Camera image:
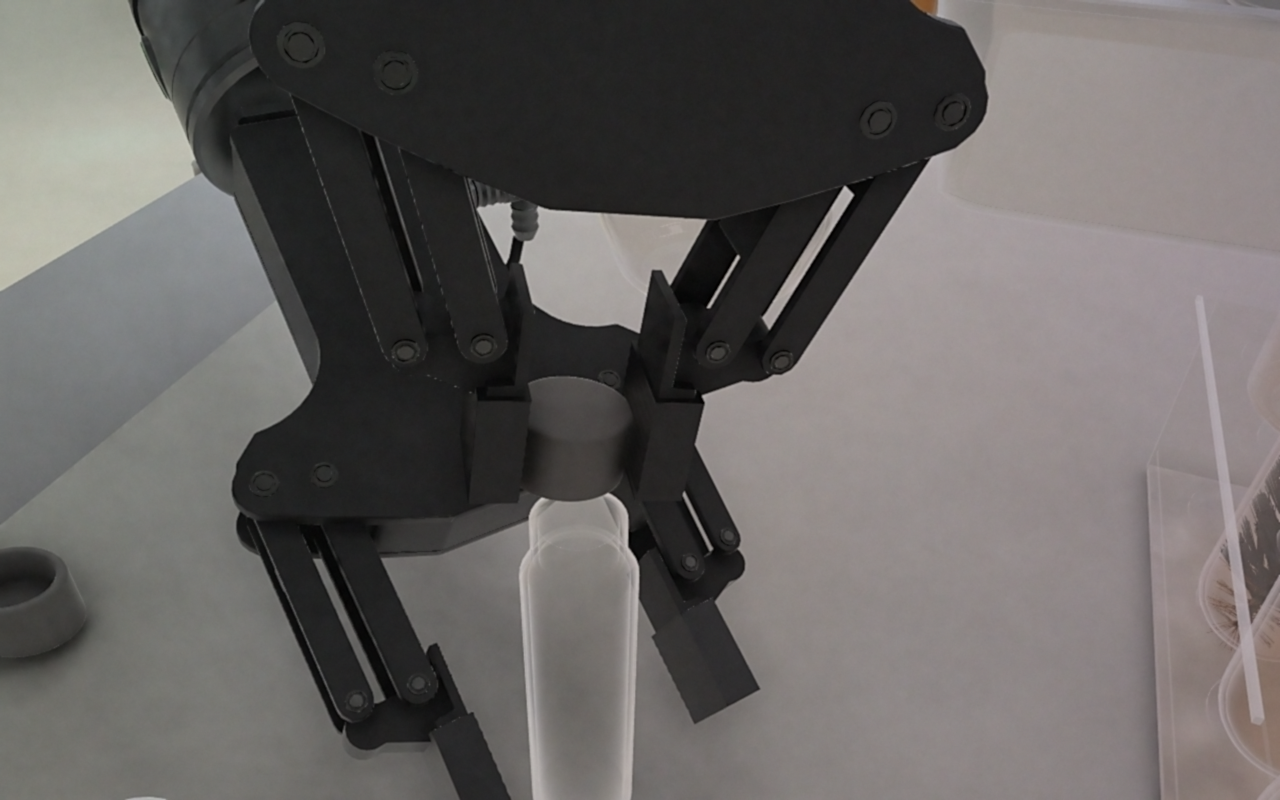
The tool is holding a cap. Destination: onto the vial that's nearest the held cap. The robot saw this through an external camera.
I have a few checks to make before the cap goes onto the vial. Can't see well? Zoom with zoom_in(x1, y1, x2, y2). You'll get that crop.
zoom_in(460, 370, 700, 610)
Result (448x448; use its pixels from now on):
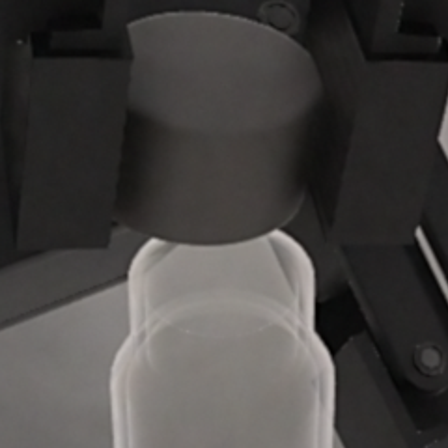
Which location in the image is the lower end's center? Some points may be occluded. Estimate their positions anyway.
(193, 181)
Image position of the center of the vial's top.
(222, 265)
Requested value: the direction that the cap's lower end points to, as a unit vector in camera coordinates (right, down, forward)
[-0.15, 0.85, 0.51]
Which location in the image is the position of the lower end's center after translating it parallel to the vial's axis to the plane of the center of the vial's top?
(194, 206)
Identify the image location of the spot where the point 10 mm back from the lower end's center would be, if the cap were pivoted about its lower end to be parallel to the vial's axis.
(192, 92)
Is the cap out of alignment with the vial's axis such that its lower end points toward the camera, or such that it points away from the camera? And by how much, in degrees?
Toward, 4 deg
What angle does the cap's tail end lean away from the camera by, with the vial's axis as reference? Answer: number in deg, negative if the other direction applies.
+4
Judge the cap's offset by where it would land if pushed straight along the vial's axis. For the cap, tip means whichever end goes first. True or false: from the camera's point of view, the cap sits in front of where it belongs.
False
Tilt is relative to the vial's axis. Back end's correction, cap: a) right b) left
b
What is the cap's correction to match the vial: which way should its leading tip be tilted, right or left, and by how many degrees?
Right, 7 degrees
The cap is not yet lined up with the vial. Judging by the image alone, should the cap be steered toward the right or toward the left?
Toward the right
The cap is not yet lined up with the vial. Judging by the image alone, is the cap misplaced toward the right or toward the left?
Toward the left
